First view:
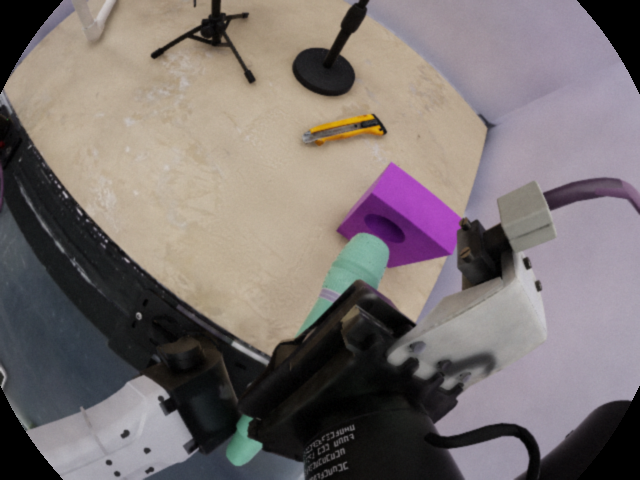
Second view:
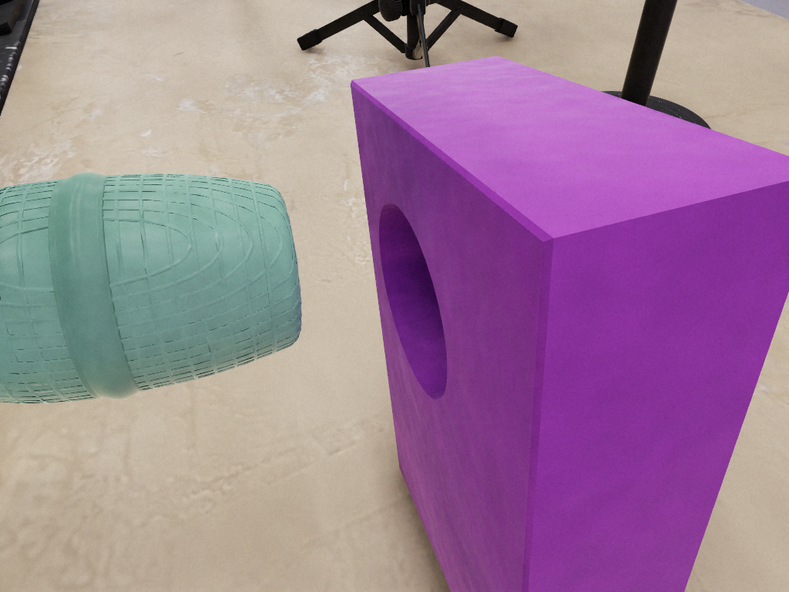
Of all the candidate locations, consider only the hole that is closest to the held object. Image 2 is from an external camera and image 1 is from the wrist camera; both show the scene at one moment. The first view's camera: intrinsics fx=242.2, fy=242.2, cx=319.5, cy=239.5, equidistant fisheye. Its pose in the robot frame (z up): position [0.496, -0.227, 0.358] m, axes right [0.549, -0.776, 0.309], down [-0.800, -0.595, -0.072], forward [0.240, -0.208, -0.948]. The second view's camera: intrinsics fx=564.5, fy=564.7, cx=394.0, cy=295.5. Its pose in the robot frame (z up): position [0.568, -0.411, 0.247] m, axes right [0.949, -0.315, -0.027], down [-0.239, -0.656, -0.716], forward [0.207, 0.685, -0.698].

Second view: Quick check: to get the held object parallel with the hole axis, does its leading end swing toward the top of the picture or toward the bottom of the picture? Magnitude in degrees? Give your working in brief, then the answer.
Leading end at (292, 264)
30 mm back along its center line: (148, 281)
If it were straight, that would be at (153, 296)
The difference has a component of 14.6 px toward the top of the picture
At about 4.76 px/mm, that's 14.6 / 4.76 = 3.1 mm
Its tail end leans asin(3.1 / 30) = 6° that way, so its leading end points toward the bottom of the picture
Answer: Up, 6 deg

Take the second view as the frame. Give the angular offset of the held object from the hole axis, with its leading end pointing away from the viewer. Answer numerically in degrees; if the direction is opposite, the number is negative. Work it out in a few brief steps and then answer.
Leading end at (292, 264)
30 mm back along its center line: (148, 281)
If it were straight, that would be at (153, 296)
The difference has a component of 2.2 px toward the viewer
At about 1.0 px/mm, that's 2.2 / 1.0 = 2.2 mm
Its tail end leans asin(2.2 / 30) = 4° that way, so its leading end points away from the viewer
Answer: 4
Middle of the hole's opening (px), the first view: (384, 229)
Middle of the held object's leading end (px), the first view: (373, 243)
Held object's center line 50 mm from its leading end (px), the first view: (347, 288)
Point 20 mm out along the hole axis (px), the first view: (375, 245)
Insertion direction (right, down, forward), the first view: [0.55, -0.80, 0.24]
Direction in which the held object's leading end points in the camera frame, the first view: [0.52, -0.78, 0.36]
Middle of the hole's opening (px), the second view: (409, 301)
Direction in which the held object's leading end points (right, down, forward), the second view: [0.95, -0.14, 0.28]
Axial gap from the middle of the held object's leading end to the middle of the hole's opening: 24.6 mm
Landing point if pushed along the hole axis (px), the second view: (396, 240)
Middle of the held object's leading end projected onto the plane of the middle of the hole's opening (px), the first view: (385, 222)

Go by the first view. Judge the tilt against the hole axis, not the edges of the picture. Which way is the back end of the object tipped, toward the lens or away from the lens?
Toward the lens

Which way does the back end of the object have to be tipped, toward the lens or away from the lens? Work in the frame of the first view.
Away from the lens
